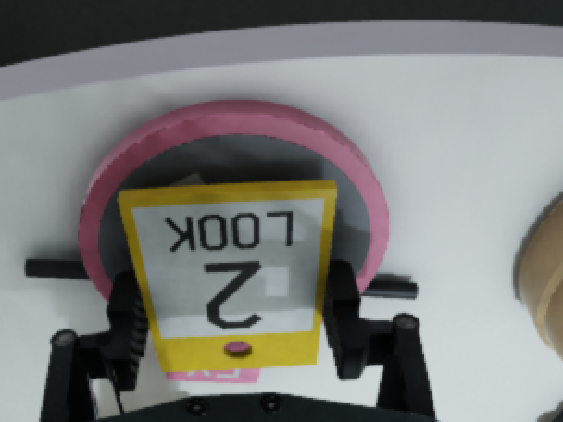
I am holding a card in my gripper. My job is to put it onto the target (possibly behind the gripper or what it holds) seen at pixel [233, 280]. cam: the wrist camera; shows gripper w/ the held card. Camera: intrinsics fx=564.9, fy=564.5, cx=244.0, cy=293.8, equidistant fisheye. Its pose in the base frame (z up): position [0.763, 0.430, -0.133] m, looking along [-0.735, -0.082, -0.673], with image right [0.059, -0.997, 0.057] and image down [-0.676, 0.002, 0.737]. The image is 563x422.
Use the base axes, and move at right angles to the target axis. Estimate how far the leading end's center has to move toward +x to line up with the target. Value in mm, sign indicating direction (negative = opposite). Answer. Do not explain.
-6.0

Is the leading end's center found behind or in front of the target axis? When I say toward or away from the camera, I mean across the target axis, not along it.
In front

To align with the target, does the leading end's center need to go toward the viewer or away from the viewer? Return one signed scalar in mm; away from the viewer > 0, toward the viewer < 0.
6.1

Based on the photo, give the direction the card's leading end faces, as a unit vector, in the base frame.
[0.02, -0.02, -1.00]

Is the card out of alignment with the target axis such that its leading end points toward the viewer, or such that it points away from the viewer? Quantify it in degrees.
Toward, 1°

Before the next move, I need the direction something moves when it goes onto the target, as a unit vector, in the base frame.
[0.00, 0.00, -1.00]

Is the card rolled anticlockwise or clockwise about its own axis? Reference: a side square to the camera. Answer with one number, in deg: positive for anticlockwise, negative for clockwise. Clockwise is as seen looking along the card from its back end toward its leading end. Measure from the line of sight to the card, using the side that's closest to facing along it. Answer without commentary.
1
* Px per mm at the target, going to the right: 3.2
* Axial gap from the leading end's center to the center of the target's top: 8.4 mm
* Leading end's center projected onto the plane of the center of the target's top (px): [232, 266]
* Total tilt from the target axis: 2°
